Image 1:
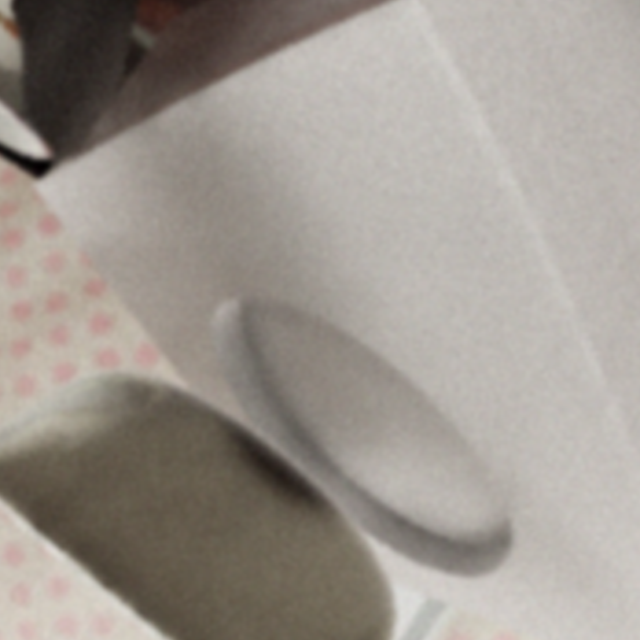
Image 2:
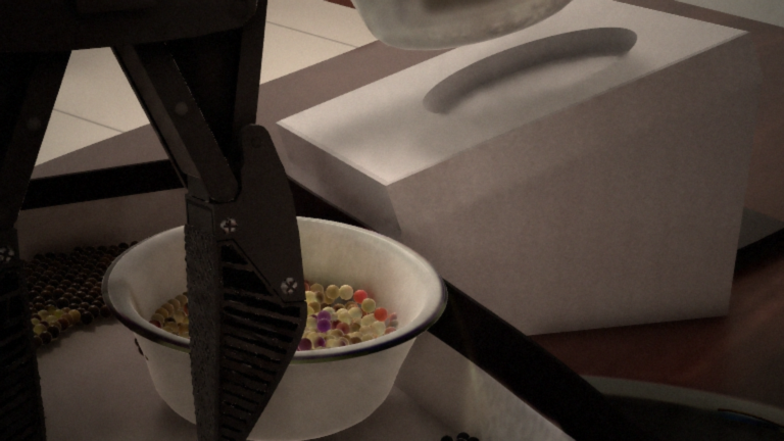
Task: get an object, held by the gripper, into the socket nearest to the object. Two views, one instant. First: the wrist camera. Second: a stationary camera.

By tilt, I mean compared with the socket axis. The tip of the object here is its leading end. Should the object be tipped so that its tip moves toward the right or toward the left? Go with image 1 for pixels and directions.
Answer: Its tip should move toward the right.
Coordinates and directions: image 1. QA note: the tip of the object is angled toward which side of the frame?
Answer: Left
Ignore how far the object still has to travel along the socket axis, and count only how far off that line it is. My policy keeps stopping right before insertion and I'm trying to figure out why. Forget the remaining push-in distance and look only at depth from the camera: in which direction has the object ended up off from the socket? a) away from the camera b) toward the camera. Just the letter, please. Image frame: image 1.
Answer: b
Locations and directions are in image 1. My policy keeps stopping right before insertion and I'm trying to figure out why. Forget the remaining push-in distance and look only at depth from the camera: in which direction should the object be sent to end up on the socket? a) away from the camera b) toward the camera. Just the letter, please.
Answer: a
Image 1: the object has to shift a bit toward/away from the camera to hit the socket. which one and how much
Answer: away, 6.6 mm
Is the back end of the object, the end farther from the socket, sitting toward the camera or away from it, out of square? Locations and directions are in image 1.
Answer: Away from it
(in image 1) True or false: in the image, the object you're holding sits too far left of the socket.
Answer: True
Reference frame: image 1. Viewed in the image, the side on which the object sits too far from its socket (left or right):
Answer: Left
